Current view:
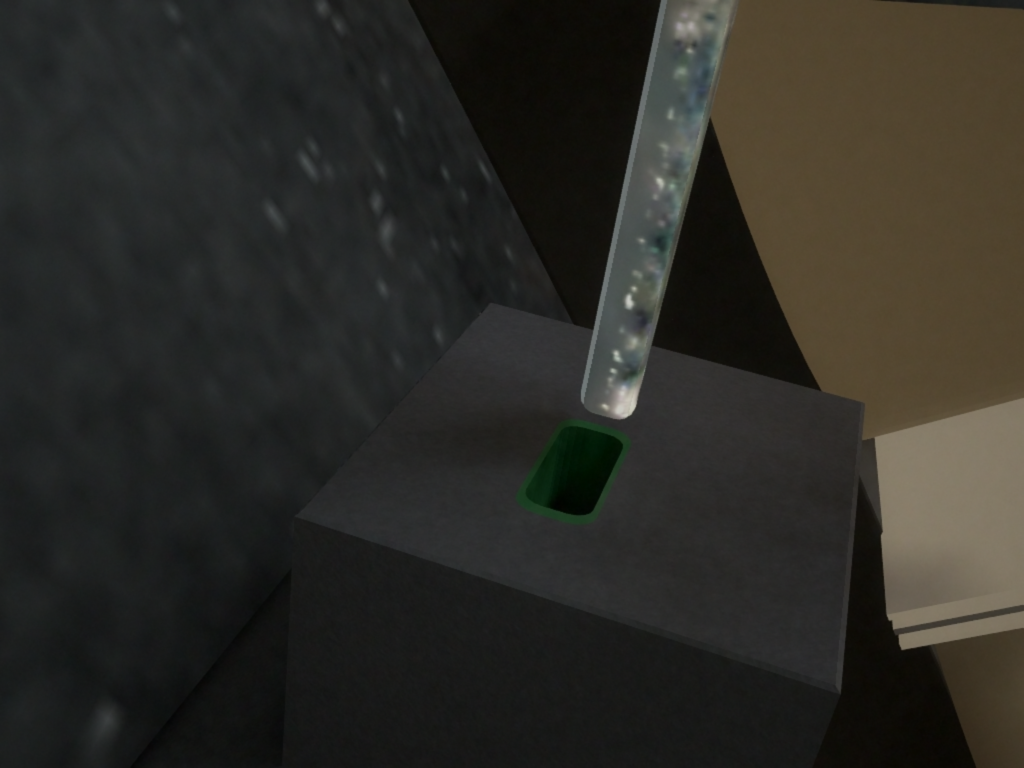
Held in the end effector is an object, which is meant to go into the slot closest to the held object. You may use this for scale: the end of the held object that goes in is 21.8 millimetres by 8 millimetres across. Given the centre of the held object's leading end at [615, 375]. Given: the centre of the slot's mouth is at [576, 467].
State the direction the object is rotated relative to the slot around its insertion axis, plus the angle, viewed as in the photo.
counterclockwise, 6°
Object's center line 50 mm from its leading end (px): [687, 66]
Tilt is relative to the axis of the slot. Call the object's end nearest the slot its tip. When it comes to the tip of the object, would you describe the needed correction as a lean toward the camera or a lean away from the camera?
Toward
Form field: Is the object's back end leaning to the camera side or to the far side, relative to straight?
The back end leans 14° to the camera side.
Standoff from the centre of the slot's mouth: 12.2 mm
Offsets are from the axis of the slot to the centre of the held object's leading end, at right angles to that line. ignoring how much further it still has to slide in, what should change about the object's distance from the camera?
make it closer
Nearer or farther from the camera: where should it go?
nearer
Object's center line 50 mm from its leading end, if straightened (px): [687, 33]
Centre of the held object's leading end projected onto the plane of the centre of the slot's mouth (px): [601, 443]
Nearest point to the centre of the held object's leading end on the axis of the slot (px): [590, 397]
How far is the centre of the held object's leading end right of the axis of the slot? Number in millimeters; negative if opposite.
+2.9
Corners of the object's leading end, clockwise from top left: [603, 326], [650, 337], [628, 429], [577, 416]
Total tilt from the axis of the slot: 14°
